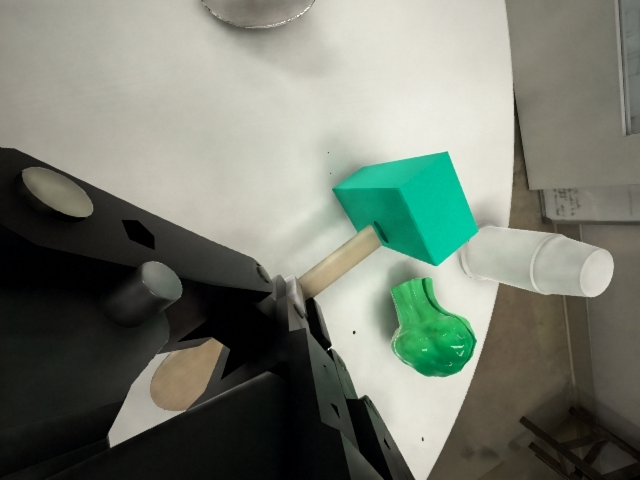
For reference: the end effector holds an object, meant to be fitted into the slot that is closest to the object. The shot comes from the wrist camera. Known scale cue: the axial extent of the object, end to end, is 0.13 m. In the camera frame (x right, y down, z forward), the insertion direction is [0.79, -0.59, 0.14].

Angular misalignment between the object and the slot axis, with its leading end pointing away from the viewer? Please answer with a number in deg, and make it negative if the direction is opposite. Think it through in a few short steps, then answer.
If it were straight, the object would be seen about 71° from end-on
It's seen about 71° from end-on
Its tail end leans 71 - 71 = 0°
So: 0
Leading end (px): (376,234)
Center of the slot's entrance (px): (381,232)
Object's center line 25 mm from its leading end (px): (339,262)
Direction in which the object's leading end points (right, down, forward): [0.79, -0.59, 0.15]
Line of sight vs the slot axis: 70°
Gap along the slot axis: 2.7 mm
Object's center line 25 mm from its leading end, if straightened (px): (339,262)
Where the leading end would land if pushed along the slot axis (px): (380,231)
